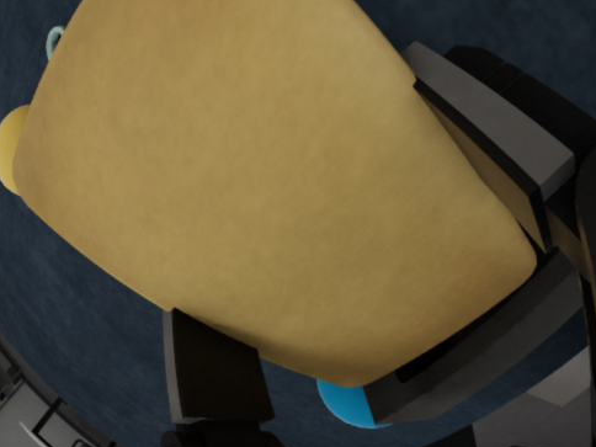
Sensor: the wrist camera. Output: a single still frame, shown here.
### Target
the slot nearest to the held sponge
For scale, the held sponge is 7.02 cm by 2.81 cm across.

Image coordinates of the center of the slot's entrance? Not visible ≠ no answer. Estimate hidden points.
(456, 293)

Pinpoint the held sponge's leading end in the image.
(429, 307)

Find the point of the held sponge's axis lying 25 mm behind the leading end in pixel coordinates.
(381, 274)

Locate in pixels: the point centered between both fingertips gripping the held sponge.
(294, 201)

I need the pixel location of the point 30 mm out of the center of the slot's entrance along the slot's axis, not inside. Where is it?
(393, 272)

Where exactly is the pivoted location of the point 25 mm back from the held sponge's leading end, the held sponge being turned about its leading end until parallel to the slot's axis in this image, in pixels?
(370, 290)

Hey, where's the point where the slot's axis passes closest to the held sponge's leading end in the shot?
(441, 288)

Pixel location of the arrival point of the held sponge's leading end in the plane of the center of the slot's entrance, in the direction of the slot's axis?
(445, 311)

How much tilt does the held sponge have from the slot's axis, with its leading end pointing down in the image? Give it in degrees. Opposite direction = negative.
11.9

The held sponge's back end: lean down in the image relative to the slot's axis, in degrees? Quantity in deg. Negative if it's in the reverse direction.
-11.9

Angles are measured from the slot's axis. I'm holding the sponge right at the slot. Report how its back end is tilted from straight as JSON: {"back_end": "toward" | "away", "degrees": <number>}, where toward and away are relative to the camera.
{"back_end": "toward", "degrees": 2.7}

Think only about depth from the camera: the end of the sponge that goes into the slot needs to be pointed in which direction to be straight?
Toward the camera

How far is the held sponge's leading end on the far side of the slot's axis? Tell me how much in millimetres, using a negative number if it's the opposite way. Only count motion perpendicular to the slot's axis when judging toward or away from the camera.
2

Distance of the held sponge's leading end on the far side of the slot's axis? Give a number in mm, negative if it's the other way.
2

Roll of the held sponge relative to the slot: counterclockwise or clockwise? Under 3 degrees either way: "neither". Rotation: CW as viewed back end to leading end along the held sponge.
neither

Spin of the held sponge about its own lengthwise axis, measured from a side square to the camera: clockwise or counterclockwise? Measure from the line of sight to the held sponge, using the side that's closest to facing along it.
clockwise
